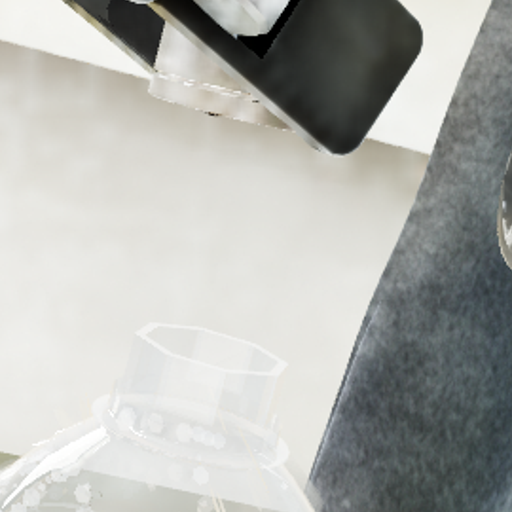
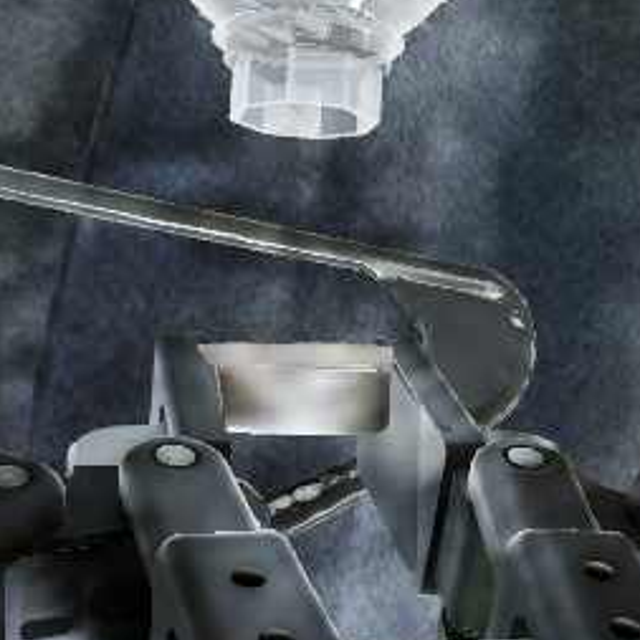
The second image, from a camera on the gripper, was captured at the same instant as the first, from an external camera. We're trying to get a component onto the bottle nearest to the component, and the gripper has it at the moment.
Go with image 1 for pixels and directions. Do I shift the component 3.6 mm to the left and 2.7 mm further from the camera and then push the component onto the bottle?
Not yet. That move goes the wrong way. Swing the component's rear end 2° to the right and 3° nearer to the camera, pivoting on its leading end. Move the component 3.6 mm to the right and 2.7 mm further from the camera. Then slide it straight on.
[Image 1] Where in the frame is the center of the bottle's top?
[213, 348]
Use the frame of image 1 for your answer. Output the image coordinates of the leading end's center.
[248, 116]
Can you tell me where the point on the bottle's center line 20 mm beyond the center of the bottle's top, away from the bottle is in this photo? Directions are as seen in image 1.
[247, 217]
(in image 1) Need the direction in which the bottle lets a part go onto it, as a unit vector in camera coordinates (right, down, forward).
[-0.27, 0.95, 0.18]
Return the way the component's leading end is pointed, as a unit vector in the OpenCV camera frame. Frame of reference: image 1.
[-0.23, 0.96, 0.14]
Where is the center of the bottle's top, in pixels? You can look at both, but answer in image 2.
[303, 120]
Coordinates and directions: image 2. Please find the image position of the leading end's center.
[293, 347]
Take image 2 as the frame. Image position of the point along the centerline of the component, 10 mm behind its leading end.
[291, 417]
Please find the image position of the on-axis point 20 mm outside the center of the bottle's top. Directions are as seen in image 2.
[295, 252]
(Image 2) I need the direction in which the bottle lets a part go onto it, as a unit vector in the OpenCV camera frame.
[0.09, -0.98, 0.18]
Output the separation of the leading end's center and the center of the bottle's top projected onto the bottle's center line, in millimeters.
34.3 mm
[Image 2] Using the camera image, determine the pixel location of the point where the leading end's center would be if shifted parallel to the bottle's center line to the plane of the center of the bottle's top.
[308, 113]
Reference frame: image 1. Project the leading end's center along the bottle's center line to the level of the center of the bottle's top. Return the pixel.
[187, 346]
